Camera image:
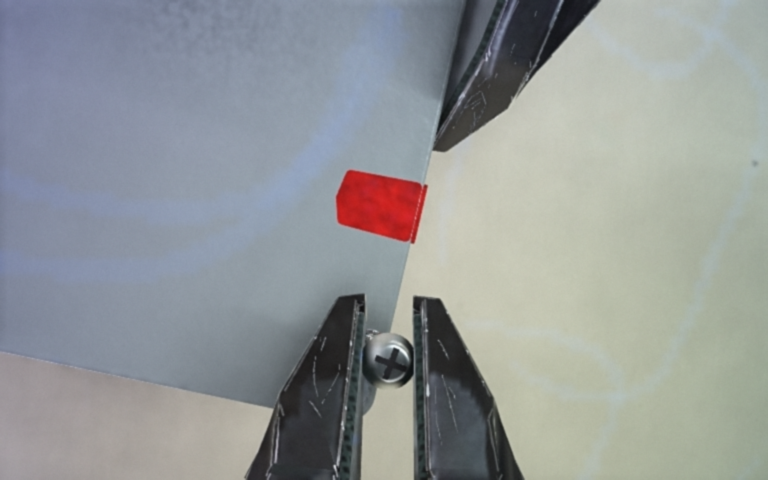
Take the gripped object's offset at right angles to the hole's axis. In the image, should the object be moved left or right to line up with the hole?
Left
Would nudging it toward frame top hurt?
Yes
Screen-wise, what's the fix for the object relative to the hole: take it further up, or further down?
Take it further down on the screen.
